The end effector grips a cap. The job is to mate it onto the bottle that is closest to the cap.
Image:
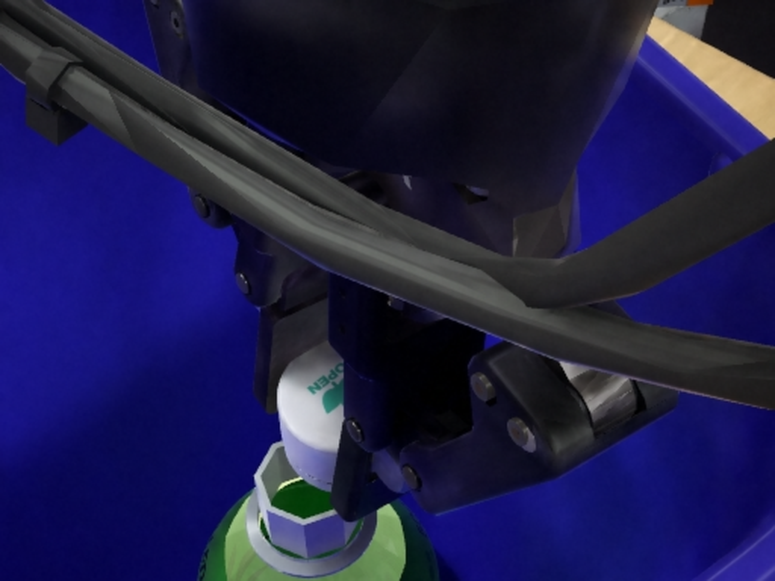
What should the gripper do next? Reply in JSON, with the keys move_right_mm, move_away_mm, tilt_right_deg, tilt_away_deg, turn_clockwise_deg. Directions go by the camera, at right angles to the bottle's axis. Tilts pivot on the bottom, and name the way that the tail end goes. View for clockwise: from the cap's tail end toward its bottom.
{"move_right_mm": -10.2, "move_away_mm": -7.3, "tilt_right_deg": 1, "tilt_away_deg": 3, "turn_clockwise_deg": 0}
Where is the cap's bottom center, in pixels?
(347, 436)
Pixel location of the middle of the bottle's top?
(306, 477)
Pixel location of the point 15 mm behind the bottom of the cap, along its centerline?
(344, 404)
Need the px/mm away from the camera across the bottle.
3.8
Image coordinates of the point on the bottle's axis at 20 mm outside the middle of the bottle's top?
(301, 432)
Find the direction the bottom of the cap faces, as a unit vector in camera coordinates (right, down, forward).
[0.02, 0.56, 0.83]
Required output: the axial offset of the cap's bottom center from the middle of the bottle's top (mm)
5
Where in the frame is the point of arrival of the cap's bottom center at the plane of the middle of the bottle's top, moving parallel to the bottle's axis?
(347, 446)
